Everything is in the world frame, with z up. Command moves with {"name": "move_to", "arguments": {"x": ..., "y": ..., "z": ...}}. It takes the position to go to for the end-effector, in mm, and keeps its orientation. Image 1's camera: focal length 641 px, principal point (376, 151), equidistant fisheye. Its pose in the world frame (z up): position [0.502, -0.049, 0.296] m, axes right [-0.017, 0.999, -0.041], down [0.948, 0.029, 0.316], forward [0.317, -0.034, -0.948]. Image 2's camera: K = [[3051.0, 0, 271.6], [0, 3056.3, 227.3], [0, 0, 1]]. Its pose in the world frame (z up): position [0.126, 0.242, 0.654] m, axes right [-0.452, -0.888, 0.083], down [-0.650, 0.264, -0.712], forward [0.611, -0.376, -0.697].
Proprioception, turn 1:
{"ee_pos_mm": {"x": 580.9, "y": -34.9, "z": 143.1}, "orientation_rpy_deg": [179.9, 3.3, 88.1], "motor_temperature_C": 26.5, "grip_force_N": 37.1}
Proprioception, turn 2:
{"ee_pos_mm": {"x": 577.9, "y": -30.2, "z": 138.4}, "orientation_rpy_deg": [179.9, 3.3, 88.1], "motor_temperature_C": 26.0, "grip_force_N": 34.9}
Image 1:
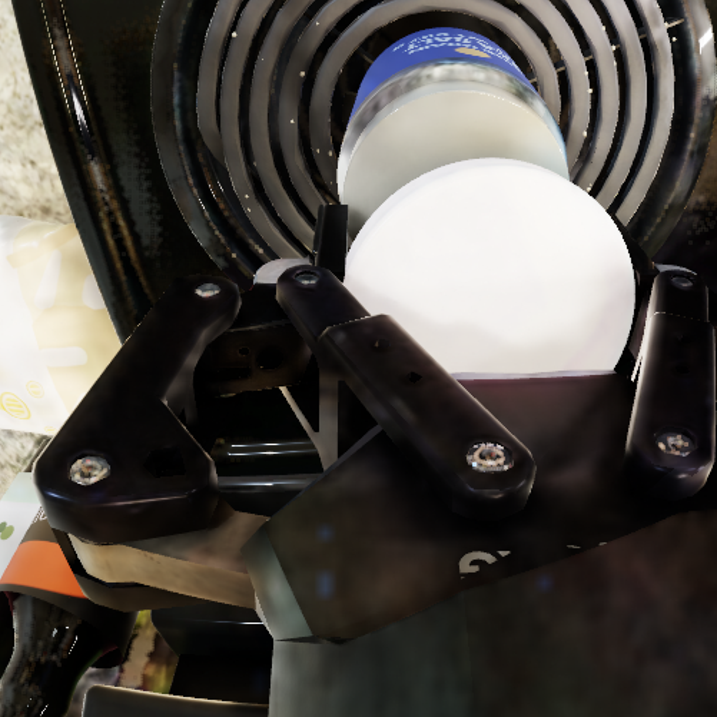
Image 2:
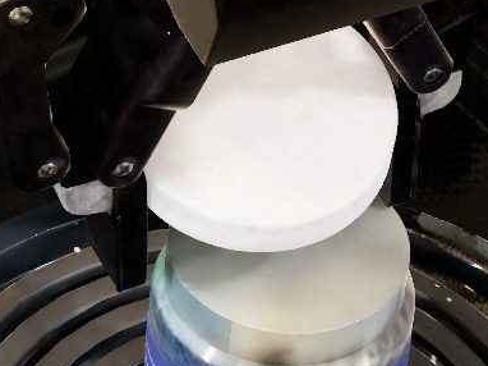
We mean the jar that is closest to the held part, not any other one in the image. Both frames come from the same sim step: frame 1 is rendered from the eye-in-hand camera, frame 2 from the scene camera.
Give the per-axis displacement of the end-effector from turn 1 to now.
{"x": -3.0, "y": 4.7, "z": -4.7}
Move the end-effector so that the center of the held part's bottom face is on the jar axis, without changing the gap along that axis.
{"name": "move_to", "arguments": {"x": 564.4, "y": -35.2, "z": 138.4}}
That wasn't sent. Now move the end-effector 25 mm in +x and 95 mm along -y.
{"name": "move_to", "arguments": {"x": 602.9, "y": -125.2, "z": 138.4}}
